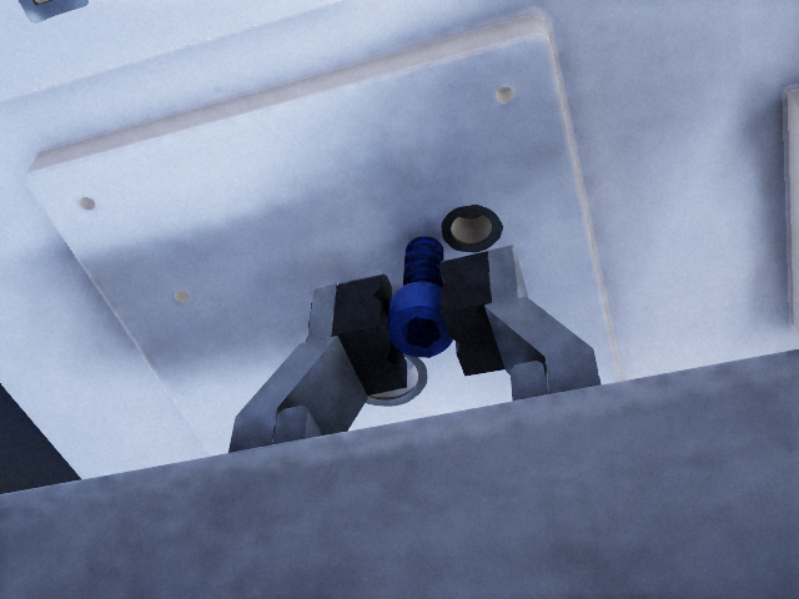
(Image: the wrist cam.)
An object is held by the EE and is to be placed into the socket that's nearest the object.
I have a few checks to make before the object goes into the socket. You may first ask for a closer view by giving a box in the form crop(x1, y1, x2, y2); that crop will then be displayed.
crop(300, 170, 550, 420)
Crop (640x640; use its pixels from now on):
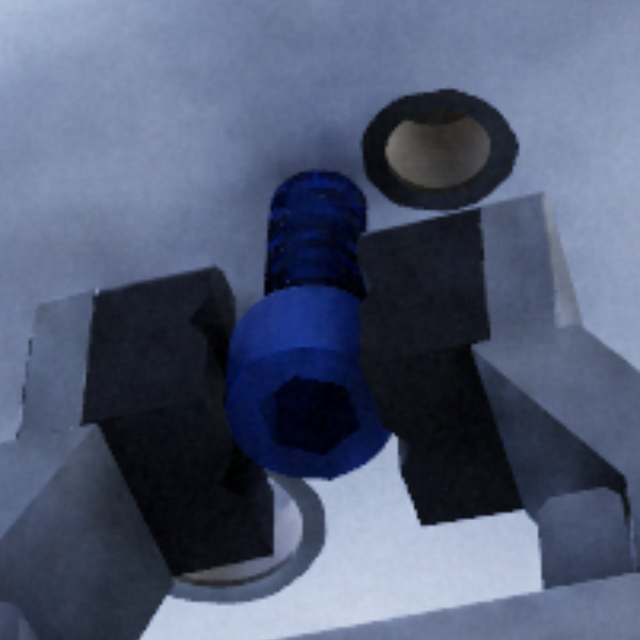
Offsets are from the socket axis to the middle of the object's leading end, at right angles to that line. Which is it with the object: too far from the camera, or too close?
Too far from the camera, 3.3 mm.
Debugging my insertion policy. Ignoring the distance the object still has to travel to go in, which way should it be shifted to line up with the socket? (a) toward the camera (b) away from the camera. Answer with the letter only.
a
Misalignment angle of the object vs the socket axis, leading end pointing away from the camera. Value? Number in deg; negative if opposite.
4
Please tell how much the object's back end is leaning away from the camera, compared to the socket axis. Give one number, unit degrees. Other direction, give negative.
-4
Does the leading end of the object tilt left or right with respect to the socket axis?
right
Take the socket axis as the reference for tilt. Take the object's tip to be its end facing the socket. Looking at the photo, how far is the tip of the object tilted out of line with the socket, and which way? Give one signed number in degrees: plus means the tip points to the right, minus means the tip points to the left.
2°
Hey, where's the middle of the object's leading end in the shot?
(318, 207)
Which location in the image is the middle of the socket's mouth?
(438, 152)
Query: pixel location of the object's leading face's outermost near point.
(316, 165)
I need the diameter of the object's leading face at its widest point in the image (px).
98
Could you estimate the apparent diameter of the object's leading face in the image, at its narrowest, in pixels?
81
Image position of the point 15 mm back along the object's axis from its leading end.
(310, 312)
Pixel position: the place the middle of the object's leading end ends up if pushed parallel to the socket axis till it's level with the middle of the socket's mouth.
(318, 187)
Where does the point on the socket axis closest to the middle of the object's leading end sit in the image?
(439, 171)
